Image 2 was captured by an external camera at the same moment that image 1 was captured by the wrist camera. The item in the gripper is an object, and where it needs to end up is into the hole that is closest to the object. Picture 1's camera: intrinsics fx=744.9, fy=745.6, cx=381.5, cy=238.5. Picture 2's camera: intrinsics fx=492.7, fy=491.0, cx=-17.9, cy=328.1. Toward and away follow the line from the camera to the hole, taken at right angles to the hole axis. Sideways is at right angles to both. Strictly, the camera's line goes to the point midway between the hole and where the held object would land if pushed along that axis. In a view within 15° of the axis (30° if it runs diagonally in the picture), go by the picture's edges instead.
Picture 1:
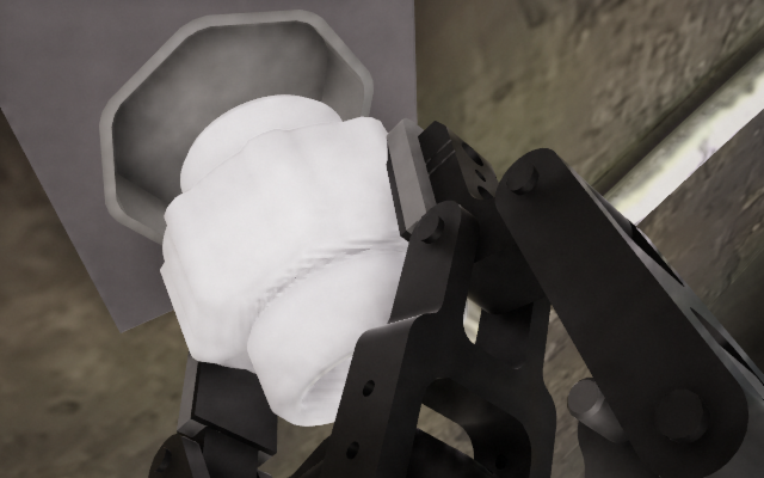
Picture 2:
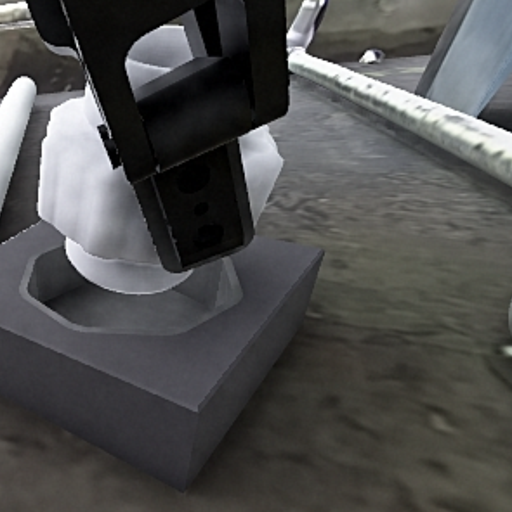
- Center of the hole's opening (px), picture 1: [246, 144]
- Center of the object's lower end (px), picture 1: [261, 153]
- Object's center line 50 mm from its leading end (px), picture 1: [342, 318]
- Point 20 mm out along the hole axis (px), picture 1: [278, 190]
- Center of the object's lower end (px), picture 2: [127, 256]
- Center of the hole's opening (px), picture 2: [124, 274]
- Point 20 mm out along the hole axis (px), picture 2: [127, 220]
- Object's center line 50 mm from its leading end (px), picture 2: [164, 108]
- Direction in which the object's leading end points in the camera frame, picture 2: [0.01, 0.70, 0.72]
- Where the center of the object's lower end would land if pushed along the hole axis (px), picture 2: [126, 271]
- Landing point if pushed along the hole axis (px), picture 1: [252, 141]
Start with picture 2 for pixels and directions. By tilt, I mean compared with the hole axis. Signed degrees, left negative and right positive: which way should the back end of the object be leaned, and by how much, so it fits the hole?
-8.4°
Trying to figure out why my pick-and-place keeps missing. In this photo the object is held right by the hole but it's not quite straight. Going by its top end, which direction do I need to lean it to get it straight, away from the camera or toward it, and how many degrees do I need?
Away from the camera, 9.1°
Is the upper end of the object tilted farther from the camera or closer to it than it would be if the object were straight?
closer
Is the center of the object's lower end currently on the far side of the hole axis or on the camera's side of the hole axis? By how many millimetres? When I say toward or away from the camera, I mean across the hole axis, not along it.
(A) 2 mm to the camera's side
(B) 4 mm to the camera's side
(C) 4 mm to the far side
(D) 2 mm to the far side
D
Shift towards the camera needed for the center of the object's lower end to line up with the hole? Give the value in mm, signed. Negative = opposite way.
+2
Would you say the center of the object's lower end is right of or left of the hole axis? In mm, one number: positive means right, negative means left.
+1
